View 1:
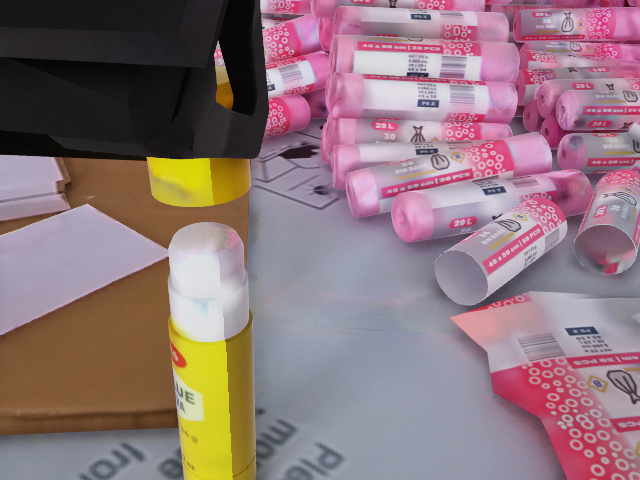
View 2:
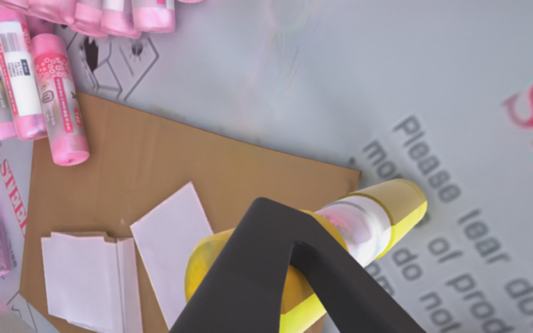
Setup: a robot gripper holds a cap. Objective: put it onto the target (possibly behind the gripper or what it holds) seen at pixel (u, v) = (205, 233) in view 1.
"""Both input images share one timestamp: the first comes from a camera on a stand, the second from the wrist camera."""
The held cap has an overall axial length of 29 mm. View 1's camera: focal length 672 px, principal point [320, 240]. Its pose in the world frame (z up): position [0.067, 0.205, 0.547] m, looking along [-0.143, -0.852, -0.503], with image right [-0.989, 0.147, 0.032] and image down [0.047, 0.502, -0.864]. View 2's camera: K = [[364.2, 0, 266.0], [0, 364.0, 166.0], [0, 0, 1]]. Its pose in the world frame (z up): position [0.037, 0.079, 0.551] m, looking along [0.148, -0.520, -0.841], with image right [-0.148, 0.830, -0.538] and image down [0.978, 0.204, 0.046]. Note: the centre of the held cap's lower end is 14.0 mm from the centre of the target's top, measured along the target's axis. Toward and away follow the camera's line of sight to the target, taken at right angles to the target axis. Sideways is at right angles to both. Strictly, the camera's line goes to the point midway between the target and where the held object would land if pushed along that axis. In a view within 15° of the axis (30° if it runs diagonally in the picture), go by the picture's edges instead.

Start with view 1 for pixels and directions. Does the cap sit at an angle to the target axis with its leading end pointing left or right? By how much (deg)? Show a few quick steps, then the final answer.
Leading end at [201, 186]
10 mm back along its center line: [198, 150]
If it were straight, that would be at [199, 151]
The difference has a component of 1.5 px left
At about 3.98 px/mm, that's 1.5 / 3.98 = 0.4 mm
Its back end leans asin(0.4 / 10) = 2° that way, so its leading end points right
=> right, 2°
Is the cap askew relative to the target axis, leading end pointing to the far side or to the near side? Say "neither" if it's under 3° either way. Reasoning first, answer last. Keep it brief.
If it were straight, the cap would be seen about 64° from end-on
It's seen about 68° from end-on
Its back end leans 68 - 64 = 4° to the far side, so its leading end points to the near side
=> near side
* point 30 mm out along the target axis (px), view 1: [198, 128]
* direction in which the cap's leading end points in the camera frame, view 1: [0.02, 0.89, 0.46]
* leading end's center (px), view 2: [303, 259]
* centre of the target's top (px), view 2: [325, 246]
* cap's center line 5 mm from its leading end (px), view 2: [293, 265]
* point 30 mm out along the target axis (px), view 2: [270, 277]
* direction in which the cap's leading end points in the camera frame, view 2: [0.59, -0.07, 0.80]
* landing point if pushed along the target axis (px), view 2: [325, 246]
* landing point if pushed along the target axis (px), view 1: [204, 233]
